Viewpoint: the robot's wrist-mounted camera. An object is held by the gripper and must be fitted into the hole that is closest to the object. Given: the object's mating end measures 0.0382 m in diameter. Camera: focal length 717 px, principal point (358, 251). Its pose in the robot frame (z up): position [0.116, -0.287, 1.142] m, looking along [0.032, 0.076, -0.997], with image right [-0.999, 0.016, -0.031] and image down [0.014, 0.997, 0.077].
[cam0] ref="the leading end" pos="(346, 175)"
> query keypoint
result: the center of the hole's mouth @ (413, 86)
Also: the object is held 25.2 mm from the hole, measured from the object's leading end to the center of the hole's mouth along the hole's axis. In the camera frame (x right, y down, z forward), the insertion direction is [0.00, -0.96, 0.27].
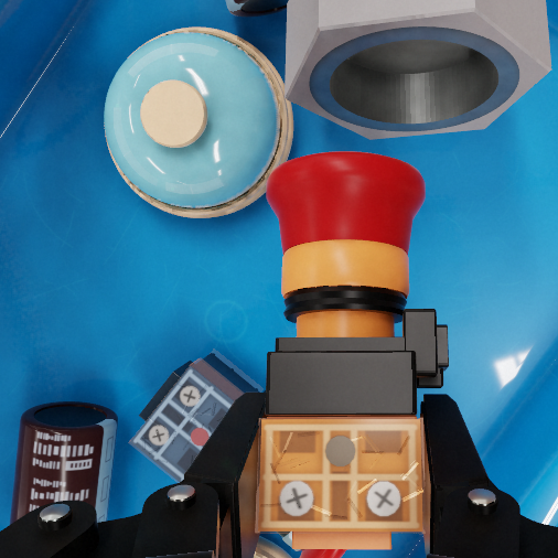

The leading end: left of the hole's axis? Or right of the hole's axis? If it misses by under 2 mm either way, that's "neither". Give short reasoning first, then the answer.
Leading end at (346, 175), hole at (413, 86)
Gap along the axis ≈ 25.2 mm
Pushed straight in, it lands at (346, 81)
Its miss has a component of 67.3 px left
Scale that way ≈ 3.94 px/mm
Offset = 67.3 / 3.94 = 17.1 mm
=> left
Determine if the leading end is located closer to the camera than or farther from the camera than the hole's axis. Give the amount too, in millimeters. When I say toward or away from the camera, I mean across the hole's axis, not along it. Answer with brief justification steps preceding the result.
Leading end at (346, 175), hole at (413, 86)
Gap along the axis ≈ 25.2 mm
Pushed straight in, it lands at (346, 81)
Its miss has a component of 6.1 px closer to the camera
Scale that way ≈ 1.96 px/mm
Offset = 6.1 / 1.96 = 3.1 mm
=> closer, 3.1 mm
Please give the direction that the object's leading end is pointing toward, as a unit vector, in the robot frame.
[0.00, -0.95, -0.33]
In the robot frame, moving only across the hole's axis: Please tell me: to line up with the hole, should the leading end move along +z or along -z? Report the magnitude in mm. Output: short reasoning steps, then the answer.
Move right ≈ 17.1 mm, along [-1.00, 0.00, 0.00]
Move farther from the camera ≈ 3.1 mm, along [0.00, 0.35, -0.94]
z: 17.1 × 0.0 + 3.1 × -0.94 = -2.9 mm
=> -z, 2.9 mm
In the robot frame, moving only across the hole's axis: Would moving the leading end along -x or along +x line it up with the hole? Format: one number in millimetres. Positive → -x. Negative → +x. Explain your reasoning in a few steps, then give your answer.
Move right ≈ 17.1 mm, along [-1.00, 0.00, 0.00]
Move farther from the camera ≈ 3.1 mm, along [0.00, 0.35, -0.94]
x: 17.1 × -1.0 + 3.1 × 0.0 = -17.1 mm
=> 17.1
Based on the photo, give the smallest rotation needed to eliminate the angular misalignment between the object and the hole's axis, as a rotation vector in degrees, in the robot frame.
[1, 0, 0]
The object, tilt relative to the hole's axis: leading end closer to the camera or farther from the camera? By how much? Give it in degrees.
closer, 1 degree
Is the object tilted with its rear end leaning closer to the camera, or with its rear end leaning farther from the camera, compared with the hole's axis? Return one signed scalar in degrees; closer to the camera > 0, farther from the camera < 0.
-1
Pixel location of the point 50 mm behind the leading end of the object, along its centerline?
(345, 384)
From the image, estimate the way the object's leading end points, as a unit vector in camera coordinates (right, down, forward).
[0.00, -0.97, 0.25]
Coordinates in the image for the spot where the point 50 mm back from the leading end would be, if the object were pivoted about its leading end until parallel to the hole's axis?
(345, 383)
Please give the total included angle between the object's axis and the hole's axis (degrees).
1 degree
